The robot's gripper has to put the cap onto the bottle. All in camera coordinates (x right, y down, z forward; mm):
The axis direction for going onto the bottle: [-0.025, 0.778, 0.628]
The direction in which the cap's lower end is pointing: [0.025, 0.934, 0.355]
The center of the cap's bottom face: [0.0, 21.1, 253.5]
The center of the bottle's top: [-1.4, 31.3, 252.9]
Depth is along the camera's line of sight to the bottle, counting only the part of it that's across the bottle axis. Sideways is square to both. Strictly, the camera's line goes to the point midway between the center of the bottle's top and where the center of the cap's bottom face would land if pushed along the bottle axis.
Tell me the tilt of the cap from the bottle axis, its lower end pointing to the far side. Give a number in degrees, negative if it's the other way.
-18

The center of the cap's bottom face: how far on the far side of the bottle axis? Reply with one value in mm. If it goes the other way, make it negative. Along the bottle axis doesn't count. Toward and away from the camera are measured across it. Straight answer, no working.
7

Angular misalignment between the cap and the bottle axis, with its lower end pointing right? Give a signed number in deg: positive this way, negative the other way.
3

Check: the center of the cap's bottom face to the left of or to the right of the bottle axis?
Right
